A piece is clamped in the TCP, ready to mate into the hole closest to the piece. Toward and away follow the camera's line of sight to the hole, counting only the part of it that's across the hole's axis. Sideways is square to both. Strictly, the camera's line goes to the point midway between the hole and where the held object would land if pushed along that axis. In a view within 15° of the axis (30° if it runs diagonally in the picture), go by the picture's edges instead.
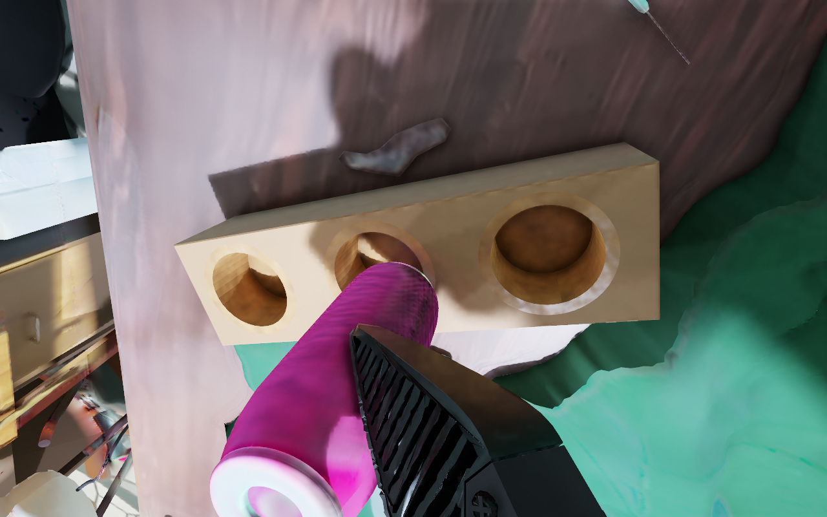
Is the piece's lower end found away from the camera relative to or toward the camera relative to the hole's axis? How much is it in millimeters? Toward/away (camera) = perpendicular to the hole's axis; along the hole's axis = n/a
away, 2 mm
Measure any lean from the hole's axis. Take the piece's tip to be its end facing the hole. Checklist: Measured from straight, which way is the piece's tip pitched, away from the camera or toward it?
The tip is pitched 4.5° away from the camera.
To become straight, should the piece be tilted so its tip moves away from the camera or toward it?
It should be tilted so its tip moves toward the camera.
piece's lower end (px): (397, 298)
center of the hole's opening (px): (378, 276)
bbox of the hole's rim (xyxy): [334, 231, 424, 316]
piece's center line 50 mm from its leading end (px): (359, 362)
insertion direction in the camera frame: [0.24, -0.40, 0.88]
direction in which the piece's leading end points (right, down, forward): [0.22, -0.34, 0.92]
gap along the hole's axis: 5 mm
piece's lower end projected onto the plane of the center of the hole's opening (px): (400, 294)
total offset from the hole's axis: 13 mm
